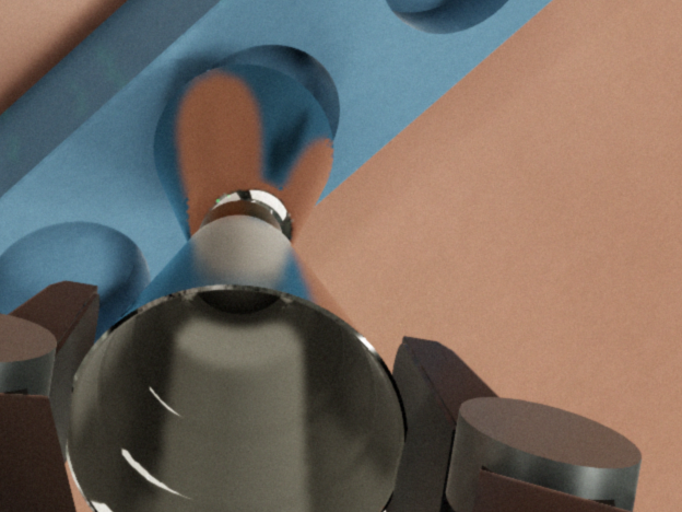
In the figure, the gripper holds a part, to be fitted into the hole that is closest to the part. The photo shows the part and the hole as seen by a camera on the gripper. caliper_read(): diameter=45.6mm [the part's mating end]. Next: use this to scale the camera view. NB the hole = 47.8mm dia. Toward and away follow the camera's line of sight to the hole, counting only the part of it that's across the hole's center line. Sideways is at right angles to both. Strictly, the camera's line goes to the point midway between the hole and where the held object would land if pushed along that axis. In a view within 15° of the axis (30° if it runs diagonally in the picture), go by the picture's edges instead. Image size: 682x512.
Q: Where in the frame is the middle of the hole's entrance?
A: (259, 126)
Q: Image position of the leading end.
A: (243, 150)
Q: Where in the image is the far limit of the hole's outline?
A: (300, 182)
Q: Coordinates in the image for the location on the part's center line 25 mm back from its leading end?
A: (241, 187)
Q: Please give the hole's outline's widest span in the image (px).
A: 174
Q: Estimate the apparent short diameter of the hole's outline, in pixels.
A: 145
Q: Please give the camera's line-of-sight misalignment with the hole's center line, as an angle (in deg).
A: 34
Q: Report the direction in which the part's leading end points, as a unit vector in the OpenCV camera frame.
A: [0.06, -0.28, 0.96]
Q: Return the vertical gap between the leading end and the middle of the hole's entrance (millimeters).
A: 17.3
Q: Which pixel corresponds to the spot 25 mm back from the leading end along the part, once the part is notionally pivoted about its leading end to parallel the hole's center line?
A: (278, 200)
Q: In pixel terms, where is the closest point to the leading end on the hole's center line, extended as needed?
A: (282, 155)
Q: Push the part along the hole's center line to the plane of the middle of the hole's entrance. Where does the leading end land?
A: (222, 121)
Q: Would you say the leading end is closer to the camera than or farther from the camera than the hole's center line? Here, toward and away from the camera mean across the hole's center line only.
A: Closer
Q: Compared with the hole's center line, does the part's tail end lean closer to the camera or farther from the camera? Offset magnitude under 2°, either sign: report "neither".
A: Closer
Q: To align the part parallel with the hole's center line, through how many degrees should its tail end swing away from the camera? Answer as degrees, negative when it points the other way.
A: 19
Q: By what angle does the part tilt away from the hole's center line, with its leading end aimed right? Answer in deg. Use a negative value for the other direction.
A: 11
